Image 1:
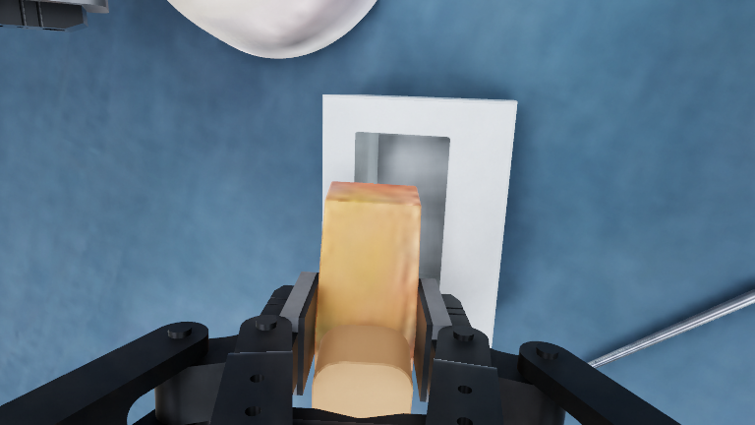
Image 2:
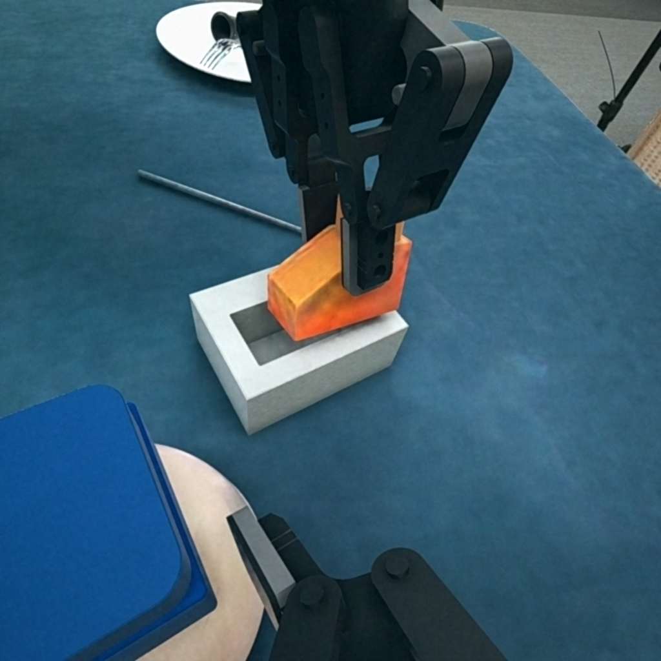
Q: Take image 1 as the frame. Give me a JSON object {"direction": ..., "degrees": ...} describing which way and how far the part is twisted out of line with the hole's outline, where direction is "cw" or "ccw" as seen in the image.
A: {"direction": "cw", "degrees": 2}

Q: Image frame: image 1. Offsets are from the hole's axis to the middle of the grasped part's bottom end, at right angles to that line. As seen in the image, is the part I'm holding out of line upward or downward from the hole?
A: downward

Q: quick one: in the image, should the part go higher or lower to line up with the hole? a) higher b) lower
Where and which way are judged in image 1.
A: a

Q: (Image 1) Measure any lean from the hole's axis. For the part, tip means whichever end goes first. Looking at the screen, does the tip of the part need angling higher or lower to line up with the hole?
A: Lower

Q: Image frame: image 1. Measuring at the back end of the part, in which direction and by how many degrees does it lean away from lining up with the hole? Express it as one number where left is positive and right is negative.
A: -15°

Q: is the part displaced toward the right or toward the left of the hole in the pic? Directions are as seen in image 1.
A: toward the left

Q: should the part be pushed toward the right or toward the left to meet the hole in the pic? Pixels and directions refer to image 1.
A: toward the right

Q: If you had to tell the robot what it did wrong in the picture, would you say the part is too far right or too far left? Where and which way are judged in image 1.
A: I'd say it's too far left.
